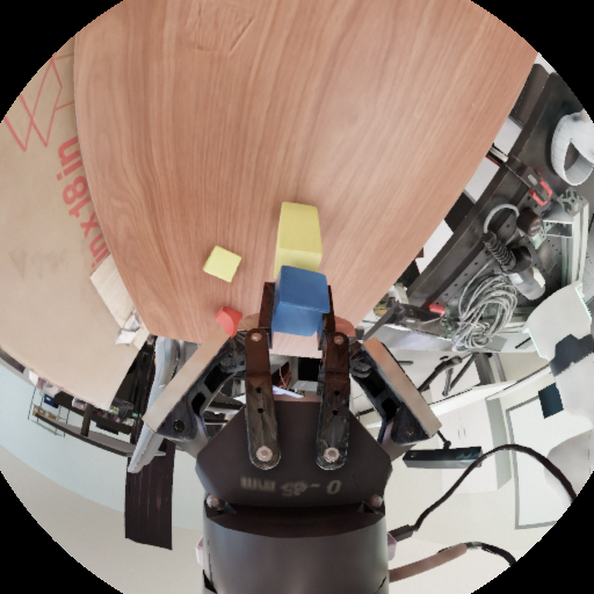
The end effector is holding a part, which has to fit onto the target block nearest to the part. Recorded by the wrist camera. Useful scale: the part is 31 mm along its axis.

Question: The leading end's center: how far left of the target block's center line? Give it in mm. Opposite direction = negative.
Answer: -0.3

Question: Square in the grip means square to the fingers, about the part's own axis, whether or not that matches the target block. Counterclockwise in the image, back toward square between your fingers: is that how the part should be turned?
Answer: Yes

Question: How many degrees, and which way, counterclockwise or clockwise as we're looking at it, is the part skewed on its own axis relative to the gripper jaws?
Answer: 14 degrees clockwise

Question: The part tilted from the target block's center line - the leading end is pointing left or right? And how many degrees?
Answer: 0°

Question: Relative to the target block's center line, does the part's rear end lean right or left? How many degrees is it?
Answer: 0°

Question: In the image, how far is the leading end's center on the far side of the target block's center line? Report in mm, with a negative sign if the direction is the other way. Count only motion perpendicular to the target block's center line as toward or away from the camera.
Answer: 7.3

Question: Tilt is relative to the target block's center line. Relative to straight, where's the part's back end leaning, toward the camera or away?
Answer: It's leaning toward the camera.

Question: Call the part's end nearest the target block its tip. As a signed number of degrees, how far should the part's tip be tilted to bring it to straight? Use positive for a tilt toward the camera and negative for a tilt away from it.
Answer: +3°

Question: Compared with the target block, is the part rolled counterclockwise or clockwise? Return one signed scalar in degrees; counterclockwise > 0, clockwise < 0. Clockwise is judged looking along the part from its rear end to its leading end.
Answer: -8
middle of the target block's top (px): (297, 268)
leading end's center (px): (297, 284)
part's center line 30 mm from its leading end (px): (297, 321)
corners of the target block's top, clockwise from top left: (277, 249), (323, 255), (313, 284), (273, 279)
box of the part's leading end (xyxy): [270, 262, 326, 302]
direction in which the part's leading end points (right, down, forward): [0.00, -0.76, 0.65]
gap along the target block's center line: 7.8 mm
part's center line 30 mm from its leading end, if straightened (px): (297, 322)
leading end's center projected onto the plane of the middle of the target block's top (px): (297, 275)
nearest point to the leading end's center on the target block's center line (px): (297, 276)
